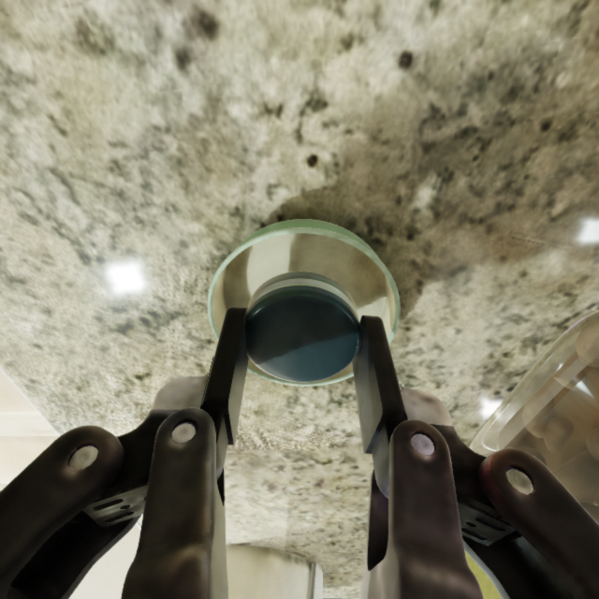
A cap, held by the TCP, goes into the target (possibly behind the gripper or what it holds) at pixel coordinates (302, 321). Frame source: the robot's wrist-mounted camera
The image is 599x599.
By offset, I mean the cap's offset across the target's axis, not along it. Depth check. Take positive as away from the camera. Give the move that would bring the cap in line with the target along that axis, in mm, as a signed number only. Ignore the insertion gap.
+3.5
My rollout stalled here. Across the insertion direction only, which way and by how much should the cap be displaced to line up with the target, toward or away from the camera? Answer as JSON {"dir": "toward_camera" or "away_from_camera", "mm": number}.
{"dir": "away_from_camera", "mm": 3.5}
